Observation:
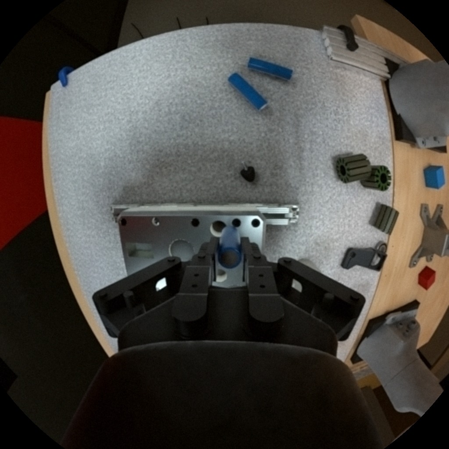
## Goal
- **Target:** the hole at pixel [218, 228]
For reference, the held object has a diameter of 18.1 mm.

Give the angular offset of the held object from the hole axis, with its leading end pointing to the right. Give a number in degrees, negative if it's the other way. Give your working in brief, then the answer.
Leading end at (230, 233)
50 mm back along its center line: (229, 251)
If it were straight, that would be at (229, 252)
The difference has a component of 0.2 px to the left
At about 1.23 px/mm, that's 0.2 / 1.23 = 0.2 mm
Its tail end leans asin(0.2 / 50) = 0° that way
Answer: 0
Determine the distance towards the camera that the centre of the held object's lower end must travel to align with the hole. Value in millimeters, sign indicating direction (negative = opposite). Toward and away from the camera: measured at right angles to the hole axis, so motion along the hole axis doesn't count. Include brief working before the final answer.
Leading end at (230, 233), hole at (218, 228)
Gap along the axis ≈ 7.9 mm
Pushed straight in, it lands at (230, 231)
Its miss has a component of 1.2 px further from the camera
Scale that way ≈ 0.87 px/mm
Offset = 1.2 / 0.87 = 1.4 mm
Answer: 1.4
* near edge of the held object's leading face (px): (231, 225)
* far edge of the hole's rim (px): (217, 236)
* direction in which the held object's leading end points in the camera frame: [0.04, -0.24, 0.97]
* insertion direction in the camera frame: [0.03, -0.26, 0.97]
